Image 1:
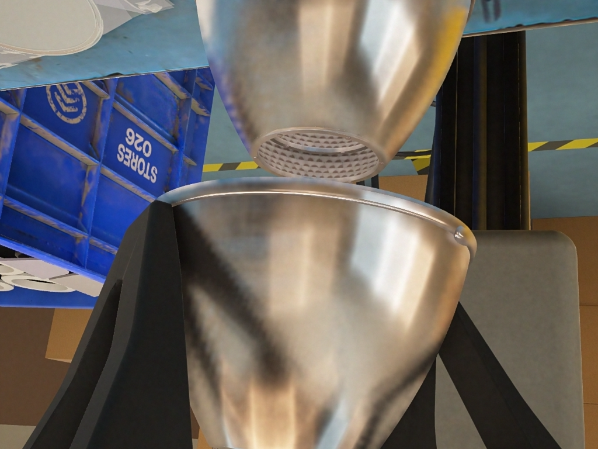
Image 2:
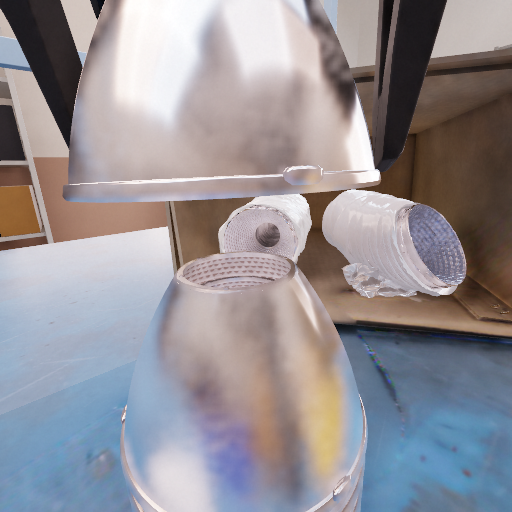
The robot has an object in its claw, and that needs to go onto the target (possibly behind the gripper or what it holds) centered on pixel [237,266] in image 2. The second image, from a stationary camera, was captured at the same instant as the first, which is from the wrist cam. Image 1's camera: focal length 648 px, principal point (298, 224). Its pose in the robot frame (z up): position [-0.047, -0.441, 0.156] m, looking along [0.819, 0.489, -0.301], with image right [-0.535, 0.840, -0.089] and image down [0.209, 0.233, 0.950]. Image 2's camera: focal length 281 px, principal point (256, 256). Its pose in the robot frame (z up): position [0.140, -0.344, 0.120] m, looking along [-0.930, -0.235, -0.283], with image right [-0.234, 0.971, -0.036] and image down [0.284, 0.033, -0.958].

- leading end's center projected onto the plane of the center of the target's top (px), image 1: (316, 155)
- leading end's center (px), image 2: (229, 188)
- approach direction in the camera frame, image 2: [0.04, 0.96, 0.28]
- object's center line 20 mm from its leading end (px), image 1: (300, 330)
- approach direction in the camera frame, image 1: [0.09, -0.95, 0.30]
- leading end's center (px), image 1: (309, 239)
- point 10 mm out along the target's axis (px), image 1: (314, 200)
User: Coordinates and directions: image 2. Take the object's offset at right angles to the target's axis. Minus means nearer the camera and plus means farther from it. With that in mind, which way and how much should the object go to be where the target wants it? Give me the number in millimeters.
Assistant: -2.7 mm
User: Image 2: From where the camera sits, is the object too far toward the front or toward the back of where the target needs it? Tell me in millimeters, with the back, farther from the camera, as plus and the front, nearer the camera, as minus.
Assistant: +2.7 mm
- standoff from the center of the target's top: 20.4 mm
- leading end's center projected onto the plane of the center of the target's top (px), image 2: (233, 263)
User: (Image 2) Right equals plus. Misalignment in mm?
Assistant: -0.9 mm
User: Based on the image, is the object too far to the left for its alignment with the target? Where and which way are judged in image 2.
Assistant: Yes
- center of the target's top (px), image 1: (317, 160)
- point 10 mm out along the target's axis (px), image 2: (235, 230)
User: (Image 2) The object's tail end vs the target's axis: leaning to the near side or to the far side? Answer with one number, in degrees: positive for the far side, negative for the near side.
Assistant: 0.6
